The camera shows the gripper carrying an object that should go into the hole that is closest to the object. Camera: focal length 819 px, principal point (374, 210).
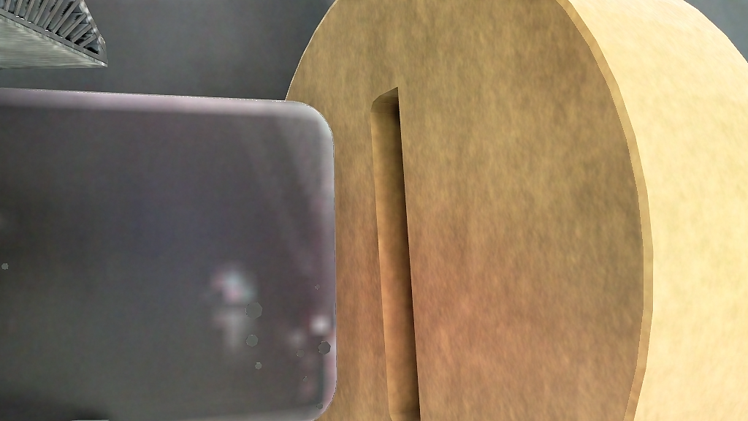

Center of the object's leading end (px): (331, 261)
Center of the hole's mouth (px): (394, 257)
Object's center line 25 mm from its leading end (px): (232, 264)
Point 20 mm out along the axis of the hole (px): (324, 259)
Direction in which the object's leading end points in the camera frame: [0.93, 0.00, 0.36]
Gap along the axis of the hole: 13 mm
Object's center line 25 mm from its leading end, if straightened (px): (239, 264)
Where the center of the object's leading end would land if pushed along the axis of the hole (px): (373, 260)
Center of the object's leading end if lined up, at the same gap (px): (350, 258)

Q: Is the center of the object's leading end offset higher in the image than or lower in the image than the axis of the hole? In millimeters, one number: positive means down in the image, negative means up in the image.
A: 1

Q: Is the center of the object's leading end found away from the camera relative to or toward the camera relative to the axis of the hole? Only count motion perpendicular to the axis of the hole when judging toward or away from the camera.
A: Away

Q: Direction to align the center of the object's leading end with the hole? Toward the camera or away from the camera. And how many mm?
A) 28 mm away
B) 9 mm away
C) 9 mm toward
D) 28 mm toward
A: C

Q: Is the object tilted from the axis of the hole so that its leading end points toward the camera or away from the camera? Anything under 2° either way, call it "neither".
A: Toward

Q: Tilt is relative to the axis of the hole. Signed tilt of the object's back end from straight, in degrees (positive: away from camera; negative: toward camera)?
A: +12°

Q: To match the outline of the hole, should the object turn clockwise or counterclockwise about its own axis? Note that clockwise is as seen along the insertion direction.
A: Counterclockwise

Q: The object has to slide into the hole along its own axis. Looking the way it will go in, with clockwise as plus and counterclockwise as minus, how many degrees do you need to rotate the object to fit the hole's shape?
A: -6°
